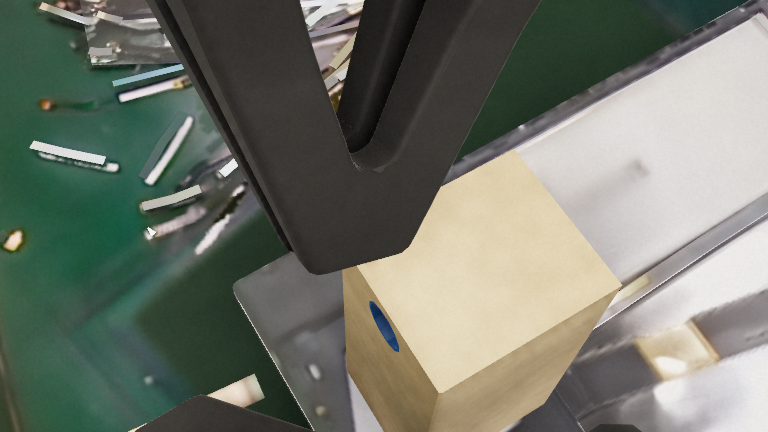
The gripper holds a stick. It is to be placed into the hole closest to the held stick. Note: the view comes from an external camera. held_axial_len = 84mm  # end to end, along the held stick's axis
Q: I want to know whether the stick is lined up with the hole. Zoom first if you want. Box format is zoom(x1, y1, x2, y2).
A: zoom(210, 222, 420, 432)
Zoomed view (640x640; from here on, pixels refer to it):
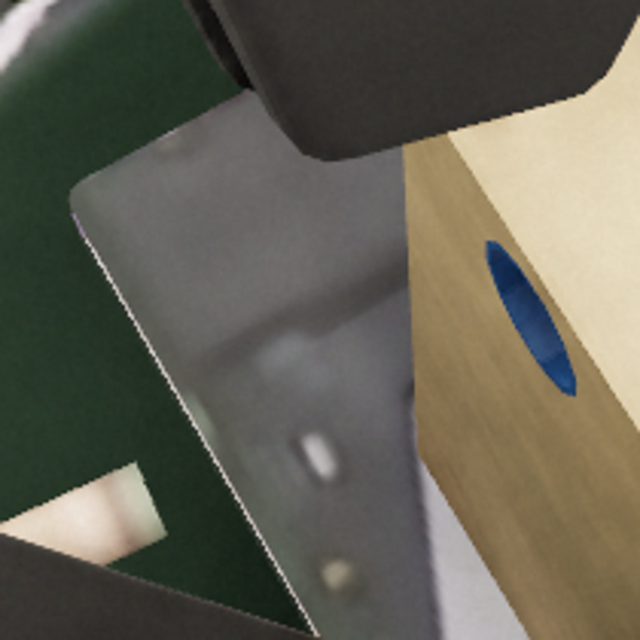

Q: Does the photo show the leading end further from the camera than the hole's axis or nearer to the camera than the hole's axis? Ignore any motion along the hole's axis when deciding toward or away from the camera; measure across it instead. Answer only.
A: Nearer

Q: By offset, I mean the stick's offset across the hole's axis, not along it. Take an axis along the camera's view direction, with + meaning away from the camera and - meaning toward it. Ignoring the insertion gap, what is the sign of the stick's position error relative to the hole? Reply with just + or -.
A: -

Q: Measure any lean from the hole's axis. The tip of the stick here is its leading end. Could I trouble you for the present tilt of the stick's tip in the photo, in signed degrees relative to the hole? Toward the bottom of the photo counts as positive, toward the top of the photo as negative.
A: +4°

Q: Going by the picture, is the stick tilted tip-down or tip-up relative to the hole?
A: tip-down

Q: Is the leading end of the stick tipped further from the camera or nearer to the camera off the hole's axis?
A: Nearer

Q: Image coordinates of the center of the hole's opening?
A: (530, 318)

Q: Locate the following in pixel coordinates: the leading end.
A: (151, 499)

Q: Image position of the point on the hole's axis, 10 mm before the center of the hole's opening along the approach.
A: (392, 395)

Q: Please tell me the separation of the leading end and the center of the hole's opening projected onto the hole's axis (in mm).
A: 26 mm

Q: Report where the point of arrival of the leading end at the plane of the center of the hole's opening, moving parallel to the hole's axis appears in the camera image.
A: (522, 291)

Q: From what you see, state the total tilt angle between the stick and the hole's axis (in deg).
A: 6°
